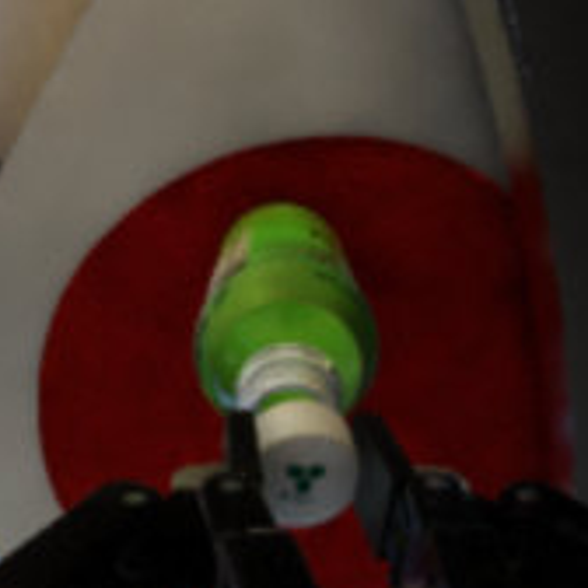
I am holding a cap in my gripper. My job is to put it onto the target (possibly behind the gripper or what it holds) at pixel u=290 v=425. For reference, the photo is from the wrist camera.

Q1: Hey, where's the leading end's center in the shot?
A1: (295, 446)

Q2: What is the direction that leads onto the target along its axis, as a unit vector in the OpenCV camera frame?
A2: [0.12, -0.29, 0.95]

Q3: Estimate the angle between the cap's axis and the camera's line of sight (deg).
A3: 33.4°

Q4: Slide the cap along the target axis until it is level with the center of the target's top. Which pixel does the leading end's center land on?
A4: (295, 440)

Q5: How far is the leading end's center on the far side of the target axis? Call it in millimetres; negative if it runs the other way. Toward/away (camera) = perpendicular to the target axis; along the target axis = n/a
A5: 5

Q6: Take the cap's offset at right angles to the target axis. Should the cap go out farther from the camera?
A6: No

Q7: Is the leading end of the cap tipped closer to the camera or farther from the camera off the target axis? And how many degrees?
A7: Closer, 4.0°
